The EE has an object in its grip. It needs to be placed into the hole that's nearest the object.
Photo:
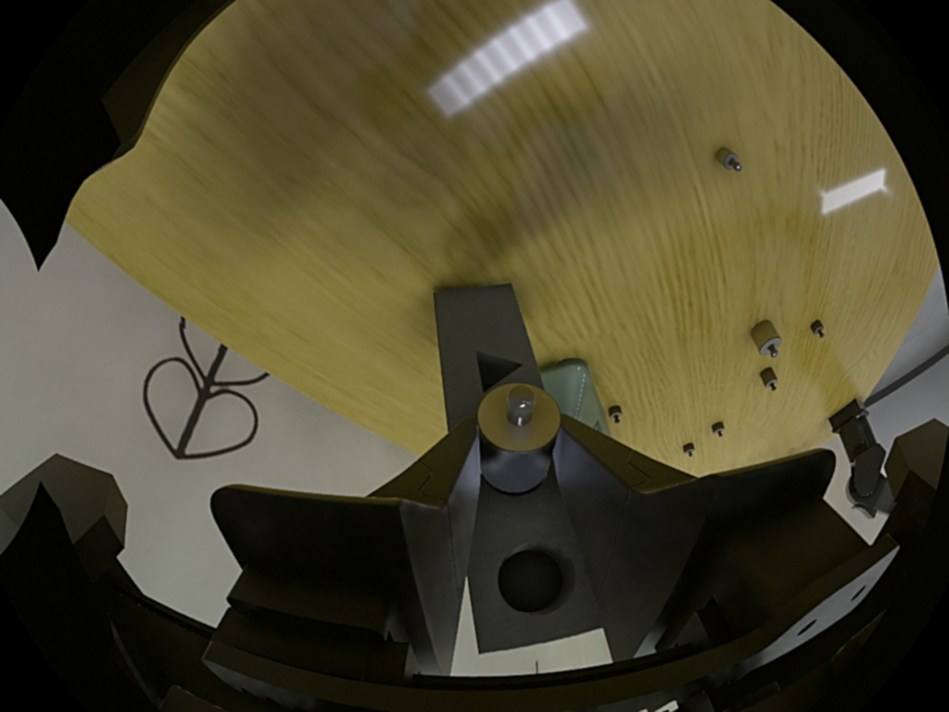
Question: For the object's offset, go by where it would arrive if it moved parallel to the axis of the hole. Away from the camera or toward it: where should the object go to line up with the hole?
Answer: Away from it
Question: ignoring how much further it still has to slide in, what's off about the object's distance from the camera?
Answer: it's too close
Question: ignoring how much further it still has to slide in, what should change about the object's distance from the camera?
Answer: make it farther
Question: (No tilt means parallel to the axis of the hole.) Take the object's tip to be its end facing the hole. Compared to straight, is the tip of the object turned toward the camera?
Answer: Yes
